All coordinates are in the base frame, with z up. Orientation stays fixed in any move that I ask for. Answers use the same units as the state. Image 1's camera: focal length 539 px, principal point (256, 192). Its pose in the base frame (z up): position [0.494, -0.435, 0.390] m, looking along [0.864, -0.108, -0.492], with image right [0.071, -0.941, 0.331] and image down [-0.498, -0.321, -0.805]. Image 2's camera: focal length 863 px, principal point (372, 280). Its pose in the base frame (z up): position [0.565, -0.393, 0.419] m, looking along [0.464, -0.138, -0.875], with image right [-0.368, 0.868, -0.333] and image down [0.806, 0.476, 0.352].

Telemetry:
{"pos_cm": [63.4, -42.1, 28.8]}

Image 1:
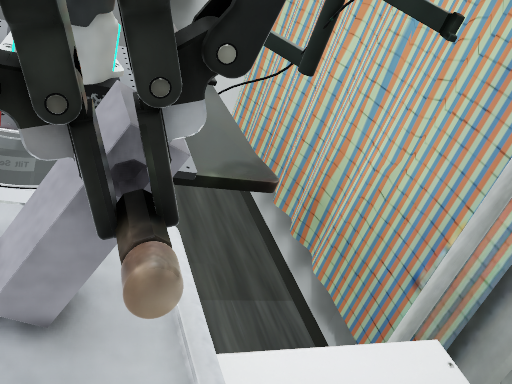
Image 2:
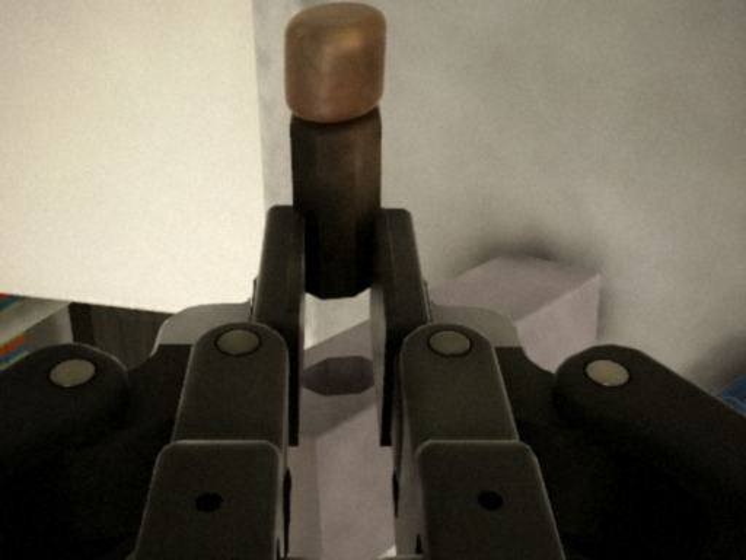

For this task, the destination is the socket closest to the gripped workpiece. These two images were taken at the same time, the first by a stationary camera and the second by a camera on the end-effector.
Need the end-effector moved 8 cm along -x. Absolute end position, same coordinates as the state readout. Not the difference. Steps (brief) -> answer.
Now at [63.4, -42.1, 28.8]
Move by [-8.0, 0.0, 0.0]
x: 63.4 - 8.0 = 55.4
y: -42.1 + 0.0 = -42.1
z: 28.8 + 0.0 = 28.8
Answer: [55.4, -42.1, 28.8]
